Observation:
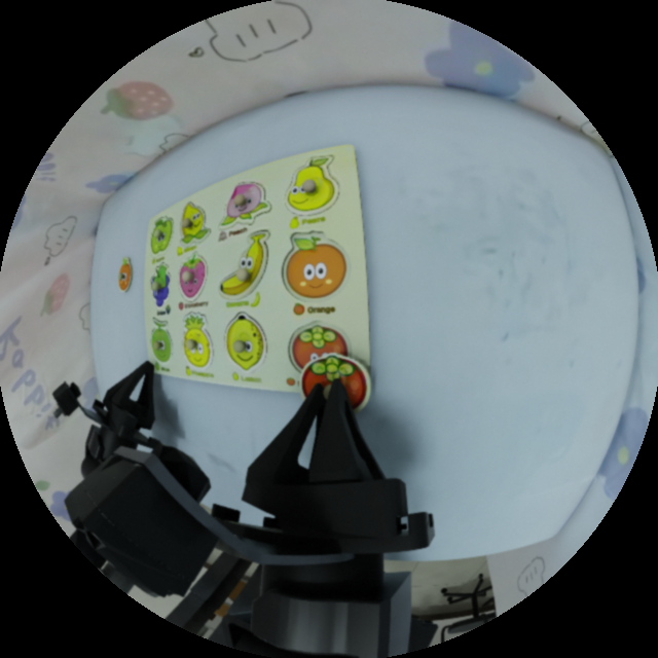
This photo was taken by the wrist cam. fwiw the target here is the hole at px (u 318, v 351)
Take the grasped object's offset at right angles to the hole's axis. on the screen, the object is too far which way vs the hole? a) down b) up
a

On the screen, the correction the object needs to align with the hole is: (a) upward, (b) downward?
(a) upward

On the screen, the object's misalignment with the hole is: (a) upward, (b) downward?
(b) downward

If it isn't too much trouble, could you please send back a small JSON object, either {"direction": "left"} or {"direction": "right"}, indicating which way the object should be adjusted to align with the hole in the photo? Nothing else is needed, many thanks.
{"direction": "left"}

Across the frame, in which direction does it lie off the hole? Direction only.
right

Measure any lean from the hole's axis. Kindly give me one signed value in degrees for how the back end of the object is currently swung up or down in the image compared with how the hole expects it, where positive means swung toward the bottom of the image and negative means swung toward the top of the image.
-6°

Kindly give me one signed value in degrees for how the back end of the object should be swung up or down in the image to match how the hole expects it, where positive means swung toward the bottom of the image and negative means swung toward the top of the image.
+6°

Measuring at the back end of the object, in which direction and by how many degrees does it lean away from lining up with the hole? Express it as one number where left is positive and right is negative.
+4°

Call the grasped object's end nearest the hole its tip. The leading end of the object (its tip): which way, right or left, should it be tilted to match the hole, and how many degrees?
Left, 4°
